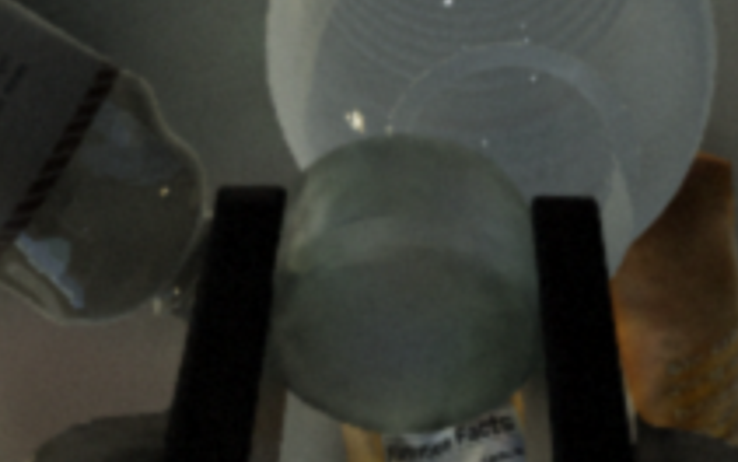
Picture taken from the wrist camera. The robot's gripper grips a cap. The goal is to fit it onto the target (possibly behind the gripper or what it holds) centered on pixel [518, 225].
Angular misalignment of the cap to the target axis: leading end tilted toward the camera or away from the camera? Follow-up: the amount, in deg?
toward, 9.4°

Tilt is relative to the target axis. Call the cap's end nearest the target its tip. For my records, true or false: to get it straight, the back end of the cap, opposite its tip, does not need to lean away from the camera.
True
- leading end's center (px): [403, 242]
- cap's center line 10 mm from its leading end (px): [403, 310]
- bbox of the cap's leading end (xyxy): [272, 133, 534, 342]
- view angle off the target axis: 29.4°
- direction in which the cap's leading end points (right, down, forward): [-0.01, -0.46, 0.89]
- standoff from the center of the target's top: 3.7 mm
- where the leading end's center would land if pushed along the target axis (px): [404, 225]
